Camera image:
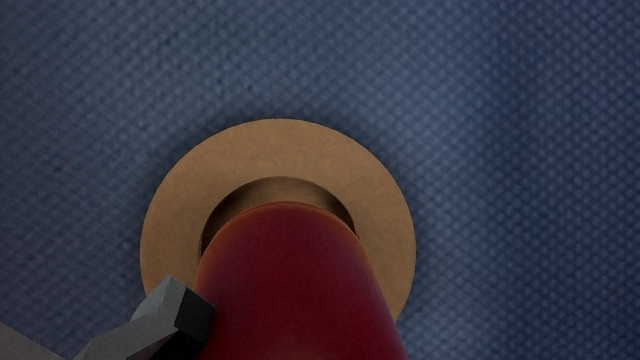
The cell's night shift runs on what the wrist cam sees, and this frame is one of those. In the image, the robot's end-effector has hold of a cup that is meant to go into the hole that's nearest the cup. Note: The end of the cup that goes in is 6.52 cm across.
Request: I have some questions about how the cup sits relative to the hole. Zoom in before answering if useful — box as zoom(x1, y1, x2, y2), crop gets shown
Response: zoom(140, 0, 500, 360)
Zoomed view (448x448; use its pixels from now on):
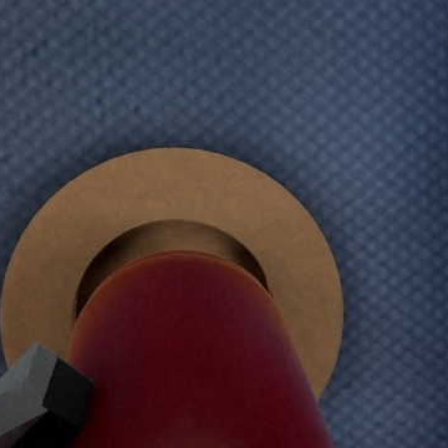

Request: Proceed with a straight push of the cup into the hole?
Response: Not yet. Tilt the cup's rear end 15° toward the top of the picture, pivoting on its leading end. Then slide it straight in.

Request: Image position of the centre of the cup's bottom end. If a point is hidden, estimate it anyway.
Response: (179, 337)

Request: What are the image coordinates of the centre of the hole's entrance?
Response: (175, 320)

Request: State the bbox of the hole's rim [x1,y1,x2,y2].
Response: [72, 219, 275, 418]

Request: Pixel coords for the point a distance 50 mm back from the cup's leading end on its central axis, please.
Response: (186, 441)

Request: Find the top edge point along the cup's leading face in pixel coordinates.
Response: (179, 247)

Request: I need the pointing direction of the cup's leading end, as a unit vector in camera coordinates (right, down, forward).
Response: [-0.09, -0.37, 0.93]

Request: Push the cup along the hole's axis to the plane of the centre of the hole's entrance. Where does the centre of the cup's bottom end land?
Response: (178, 320)
